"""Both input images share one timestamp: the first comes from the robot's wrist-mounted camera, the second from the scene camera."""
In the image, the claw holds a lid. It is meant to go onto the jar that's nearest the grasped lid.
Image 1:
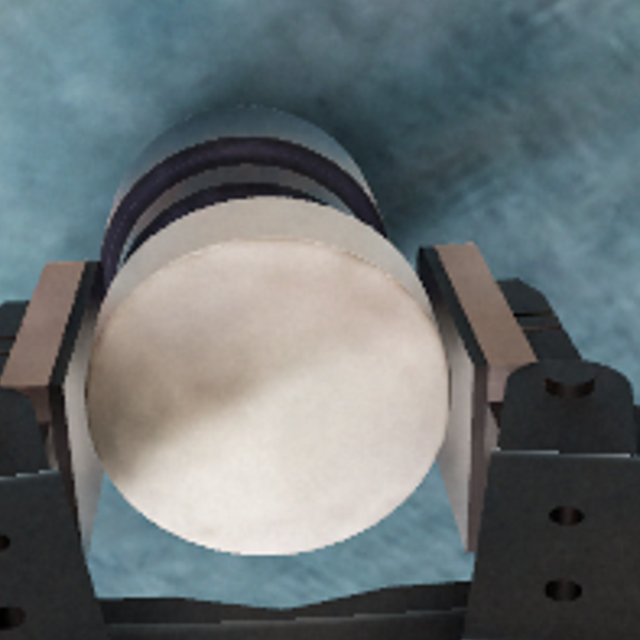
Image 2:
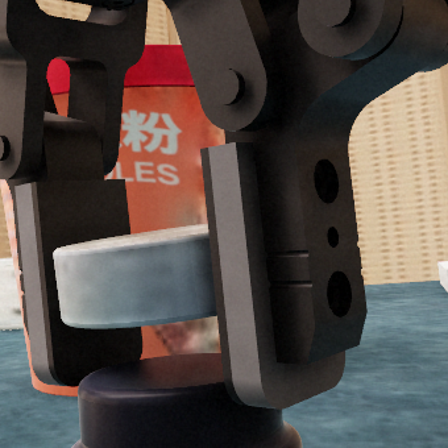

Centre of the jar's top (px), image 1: (249, 319)
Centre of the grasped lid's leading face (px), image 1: (265, 355)
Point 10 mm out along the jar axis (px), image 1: (252, 352)
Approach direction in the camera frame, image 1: [-0.04, -0.28, 0.96]
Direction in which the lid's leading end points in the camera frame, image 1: [-0.03, -0.34, 0.94]
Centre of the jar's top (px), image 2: (177, 369)
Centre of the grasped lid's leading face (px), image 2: (178, 304)
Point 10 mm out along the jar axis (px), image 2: (172, 310)
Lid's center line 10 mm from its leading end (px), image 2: (170, 246)
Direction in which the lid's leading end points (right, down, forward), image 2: [0.14, 0.99, -0.05]
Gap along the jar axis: 11.1 mm
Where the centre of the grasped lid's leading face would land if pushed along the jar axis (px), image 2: (184, 369)
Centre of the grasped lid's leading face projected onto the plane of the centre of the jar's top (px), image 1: (261, 318)

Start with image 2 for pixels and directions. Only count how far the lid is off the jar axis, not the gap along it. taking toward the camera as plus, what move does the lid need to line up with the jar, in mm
-1.0 mm

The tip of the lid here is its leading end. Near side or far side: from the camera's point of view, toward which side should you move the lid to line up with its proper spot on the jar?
Far side

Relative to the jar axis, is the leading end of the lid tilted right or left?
Right

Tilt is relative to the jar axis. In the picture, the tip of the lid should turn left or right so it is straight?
left

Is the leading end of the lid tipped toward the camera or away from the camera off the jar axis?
Away

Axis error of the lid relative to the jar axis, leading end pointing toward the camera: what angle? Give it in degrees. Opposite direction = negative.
-2
